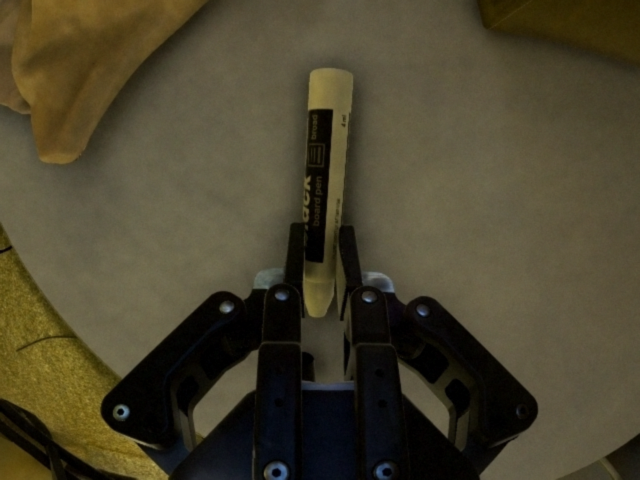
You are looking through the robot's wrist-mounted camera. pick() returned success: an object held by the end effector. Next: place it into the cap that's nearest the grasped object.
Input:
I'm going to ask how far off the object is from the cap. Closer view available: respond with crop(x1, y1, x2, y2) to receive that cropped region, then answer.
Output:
crop(210, 220, 390, 400)
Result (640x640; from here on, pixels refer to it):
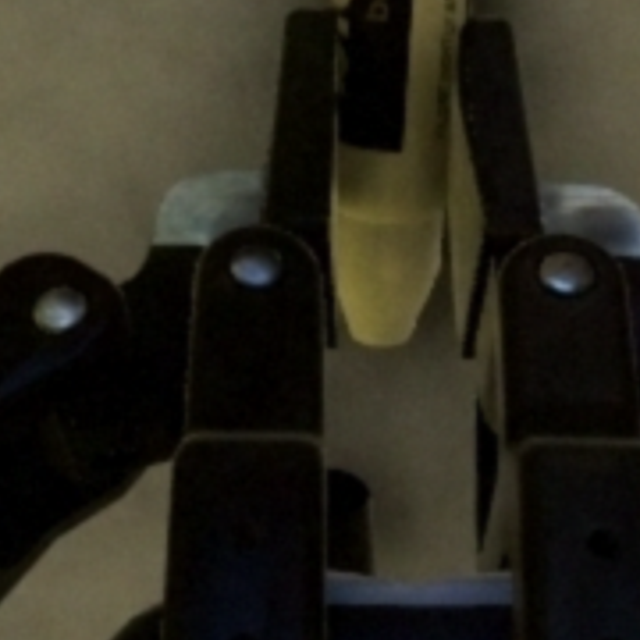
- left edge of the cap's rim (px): (267, 494)
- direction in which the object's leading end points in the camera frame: [-0.06, 0.97, 0.24]
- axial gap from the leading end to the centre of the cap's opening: 0.025 m
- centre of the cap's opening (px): (318, 495)
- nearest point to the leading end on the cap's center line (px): (319, 338)
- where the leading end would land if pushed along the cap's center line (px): (375, 489)
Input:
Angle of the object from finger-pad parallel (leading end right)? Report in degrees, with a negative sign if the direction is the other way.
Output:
-1
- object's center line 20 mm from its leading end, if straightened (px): (383, 193)
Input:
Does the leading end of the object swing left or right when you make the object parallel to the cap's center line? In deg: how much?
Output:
2 deg right
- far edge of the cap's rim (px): (320, 469)
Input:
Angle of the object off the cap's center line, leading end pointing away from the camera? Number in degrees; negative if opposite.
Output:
+2
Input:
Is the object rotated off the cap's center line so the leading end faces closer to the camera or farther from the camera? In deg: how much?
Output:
2 deg farther
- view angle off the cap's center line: 56 deg
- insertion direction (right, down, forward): [-0.03, 0.98, 0.21]
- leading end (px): (379, 332)
